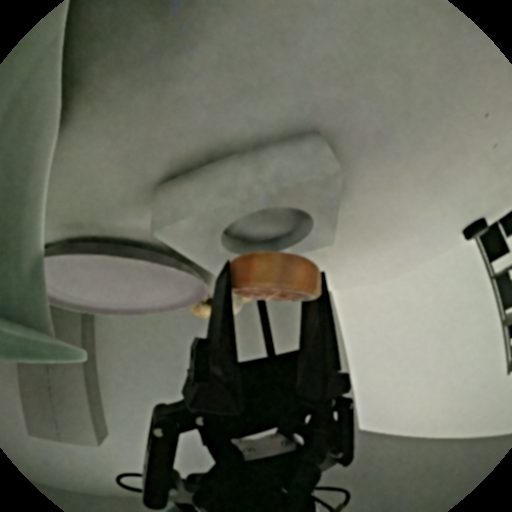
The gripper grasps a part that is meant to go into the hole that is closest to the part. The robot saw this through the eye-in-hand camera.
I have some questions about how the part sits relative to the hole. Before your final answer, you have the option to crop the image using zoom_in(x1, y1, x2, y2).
zoom_in(140, 160, 320, 340)
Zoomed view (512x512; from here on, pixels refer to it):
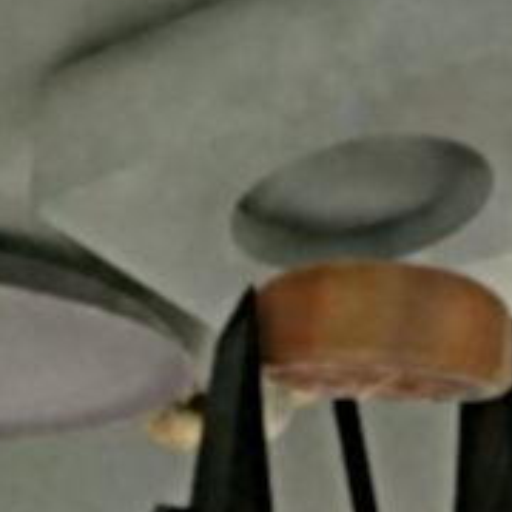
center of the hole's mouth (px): (364, 214)
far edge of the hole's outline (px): (376, 265)
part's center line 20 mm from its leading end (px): (376, 385)
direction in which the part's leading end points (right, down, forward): [0.08, -0.95, 0.30]
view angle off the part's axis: 74°
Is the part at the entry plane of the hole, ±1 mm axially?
no
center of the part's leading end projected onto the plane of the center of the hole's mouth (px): (365, 216)
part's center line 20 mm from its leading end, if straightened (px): (402, 382)
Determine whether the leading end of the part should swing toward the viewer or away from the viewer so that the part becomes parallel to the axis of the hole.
away
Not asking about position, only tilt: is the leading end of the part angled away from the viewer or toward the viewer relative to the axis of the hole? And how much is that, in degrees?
toward, 3°
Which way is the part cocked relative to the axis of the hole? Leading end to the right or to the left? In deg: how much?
right, 15°
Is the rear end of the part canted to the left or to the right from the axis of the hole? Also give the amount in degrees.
left, 15°
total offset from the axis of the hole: 1 mm
